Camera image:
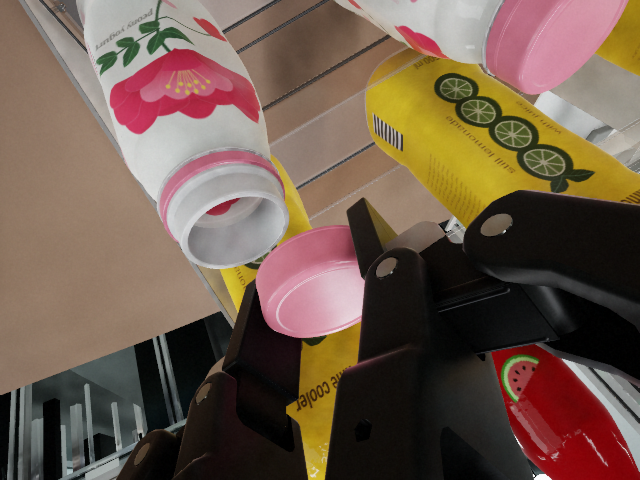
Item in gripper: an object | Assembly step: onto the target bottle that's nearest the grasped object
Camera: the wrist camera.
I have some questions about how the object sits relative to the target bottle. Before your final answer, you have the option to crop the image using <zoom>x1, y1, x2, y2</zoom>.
<zoom>50, 50, 420, 420</zoom>
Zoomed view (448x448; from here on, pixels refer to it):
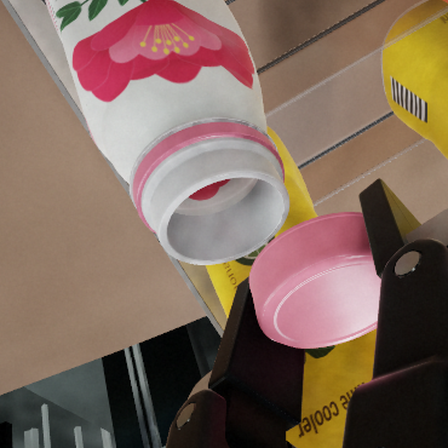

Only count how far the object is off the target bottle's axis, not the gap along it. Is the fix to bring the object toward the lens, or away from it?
Toward the lens, 9.8 mm.

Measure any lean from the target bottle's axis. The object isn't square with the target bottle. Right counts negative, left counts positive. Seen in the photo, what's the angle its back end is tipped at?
9°

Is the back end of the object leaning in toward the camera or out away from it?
toward

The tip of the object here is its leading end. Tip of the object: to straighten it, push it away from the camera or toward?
Toward

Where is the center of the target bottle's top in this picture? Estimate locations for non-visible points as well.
(229, 223)

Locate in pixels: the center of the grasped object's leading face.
(327, 268)

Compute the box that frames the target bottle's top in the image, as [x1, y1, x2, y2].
[158, 171, 290, 265]

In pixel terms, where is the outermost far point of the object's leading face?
(339, 305)

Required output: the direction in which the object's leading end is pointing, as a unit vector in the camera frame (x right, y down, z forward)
[-0.28, -0.71, 0.65]

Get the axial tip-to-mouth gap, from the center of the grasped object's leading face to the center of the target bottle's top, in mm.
19.7 mm

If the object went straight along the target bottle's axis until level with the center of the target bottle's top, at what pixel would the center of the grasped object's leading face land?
(296, 214)

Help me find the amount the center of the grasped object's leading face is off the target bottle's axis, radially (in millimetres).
19.8 mm
